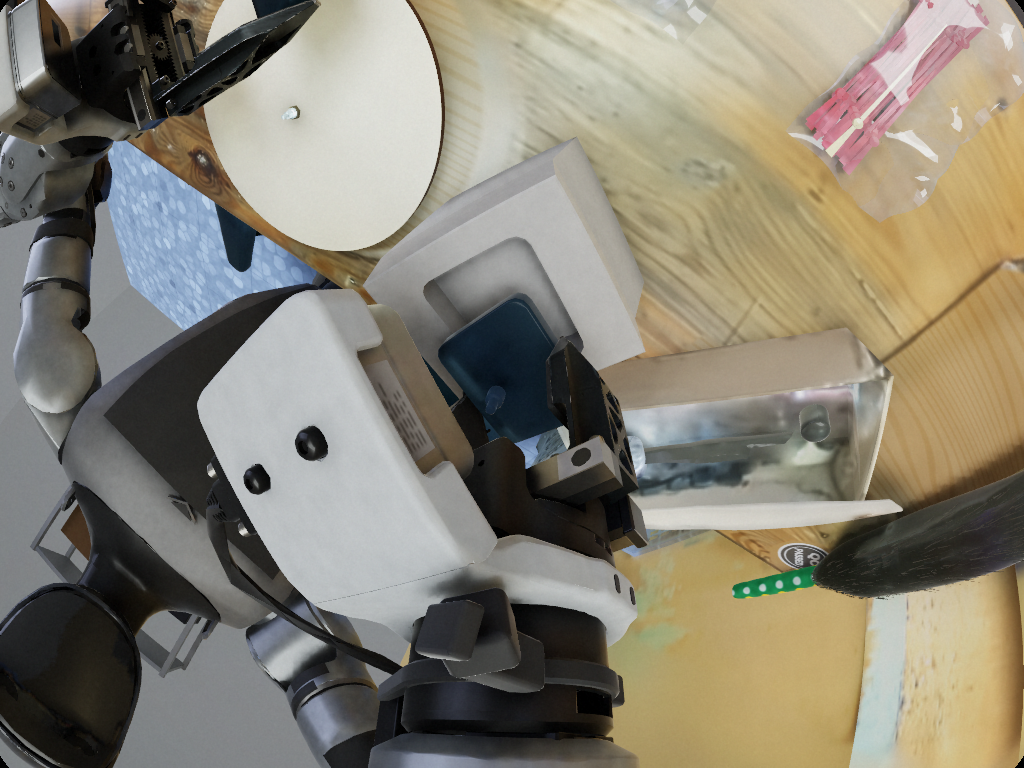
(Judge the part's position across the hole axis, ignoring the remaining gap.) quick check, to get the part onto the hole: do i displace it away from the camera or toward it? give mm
toward the camera, 19.1 mm
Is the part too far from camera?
Yes
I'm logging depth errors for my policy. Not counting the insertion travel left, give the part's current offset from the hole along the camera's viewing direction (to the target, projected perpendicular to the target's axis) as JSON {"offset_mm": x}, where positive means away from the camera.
{"offset_mm": 19.1}
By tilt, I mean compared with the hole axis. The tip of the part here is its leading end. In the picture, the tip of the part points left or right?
right
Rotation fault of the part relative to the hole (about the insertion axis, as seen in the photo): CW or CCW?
CCW
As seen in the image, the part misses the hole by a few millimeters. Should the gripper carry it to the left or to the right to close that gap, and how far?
To the left, 6.7 mm
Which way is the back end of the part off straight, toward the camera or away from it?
Toward the camera, by 15°.
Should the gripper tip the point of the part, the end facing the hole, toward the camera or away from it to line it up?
Toward the camera
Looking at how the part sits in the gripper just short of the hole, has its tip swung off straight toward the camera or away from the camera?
Its tip has swung 15° away from the camera.
